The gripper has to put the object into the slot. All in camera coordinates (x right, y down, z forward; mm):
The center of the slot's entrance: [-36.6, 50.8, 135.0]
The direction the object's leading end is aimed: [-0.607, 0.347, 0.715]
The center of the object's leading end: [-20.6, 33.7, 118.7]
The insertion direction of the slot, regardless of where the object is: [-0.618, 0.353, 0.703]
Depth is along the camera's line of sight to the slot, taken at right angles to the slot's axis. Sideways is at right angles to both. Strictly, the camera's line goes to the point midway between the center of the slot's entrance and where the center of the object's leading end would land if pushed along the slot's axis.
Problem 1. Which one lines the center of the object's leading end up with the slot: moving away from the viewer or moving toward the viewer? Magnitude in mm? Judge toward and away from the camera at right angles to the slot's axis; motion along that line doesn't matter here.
1.3 mm toward
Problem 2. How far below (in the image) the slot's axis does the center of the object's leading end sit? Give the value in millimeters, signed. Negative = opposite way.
-7.9
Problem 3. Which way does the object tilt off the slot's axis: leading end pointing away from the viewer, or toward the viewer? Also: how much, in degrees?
1 degree away
